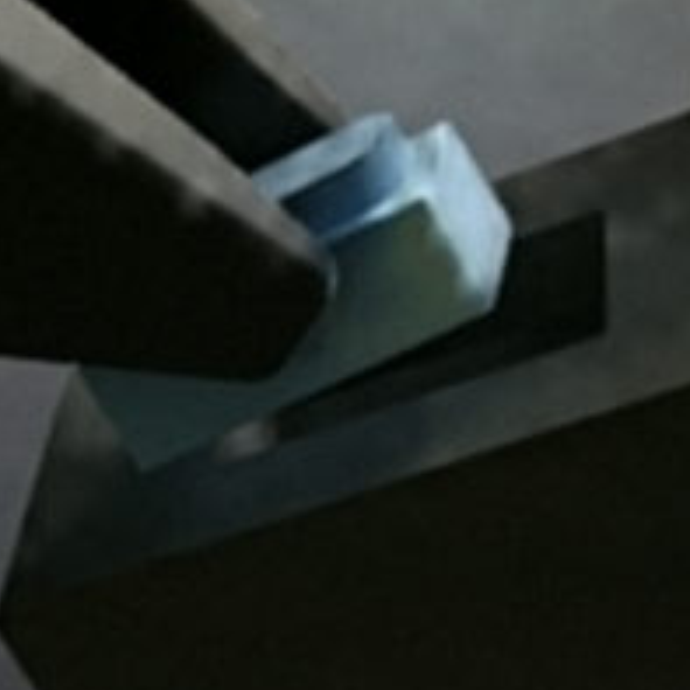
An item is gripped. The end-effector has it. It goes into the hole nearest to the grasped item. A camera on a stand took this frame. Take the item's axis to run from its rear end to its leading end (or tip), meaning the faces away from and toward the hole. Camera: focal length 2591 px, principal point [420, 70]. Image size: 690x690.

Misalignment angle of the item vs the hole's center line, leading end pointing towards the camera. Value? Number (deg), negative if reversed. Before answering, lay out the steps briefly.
If it were straight, the item would be seen about 61° from end-on
It's seen about 72° from end-on
Its rear end leans 72 - 61 = 11° away from the camera, so its leading end points towards the camera
Final answer: 11
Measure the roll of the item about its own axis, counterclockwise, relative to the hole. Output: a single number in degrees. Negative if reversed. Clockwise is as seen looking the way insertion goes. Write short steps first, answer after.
Across its leading end, its midline runs from [162, 426] to [504, 264]
Matched to the hole, that would run from [162, 426] to [504, 264]
So it's rolled about 0°
Final answer: 0
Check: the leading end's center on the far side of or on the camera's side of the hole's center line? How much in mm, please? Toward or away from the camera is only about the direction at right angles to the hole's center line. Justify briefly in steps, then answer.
Leading end at [329, 347], hole at [412, 334]
Gap along the axis ≈ 4.9 mm
Pushed straight in, it lands at [355, 394]
Its miss has a component of 24.9 px towards the camera
Scale that way ≈ 6.24 px/mm
Offset = 24.9 / 6.24 = 4.0 mm
Final answer: 4.0 mm to the camera's side
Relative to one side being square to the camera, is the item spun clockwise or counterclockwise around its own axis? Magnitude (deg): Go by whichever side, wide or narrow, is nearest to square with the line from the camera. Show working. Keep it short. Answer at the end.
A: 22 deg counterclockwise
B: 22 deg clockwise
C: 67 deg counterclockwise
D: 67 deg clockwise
Across its leading end, its midline runs from [162, 426] to [504, 264]
Square to the camera, that would run from [157, 456] to [498, 239]
So it's rolled about 22° clockwise
Final answer: B
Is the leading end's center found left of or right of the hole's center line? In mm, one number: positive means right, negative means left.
-6.2
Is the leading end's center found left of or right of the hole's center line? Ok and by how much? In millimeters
6.2 mm left
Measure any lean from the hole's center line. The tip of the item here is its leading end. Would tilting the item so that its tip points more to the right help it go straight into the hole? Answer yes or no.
no
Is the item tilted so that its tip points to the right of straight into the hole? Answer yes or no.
yes
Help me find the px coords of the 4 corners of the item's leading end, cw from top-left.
[183, 380], [513, 222], [493, 309], [139, 475]
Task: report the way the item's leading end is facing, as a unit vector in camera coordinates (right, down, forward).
[0.50, 0.83, 0.24]
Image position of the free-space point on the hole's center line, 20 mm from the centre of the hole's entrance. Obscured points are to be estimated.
[305, 136]
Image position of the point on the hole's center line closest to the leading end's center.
[387, 288]
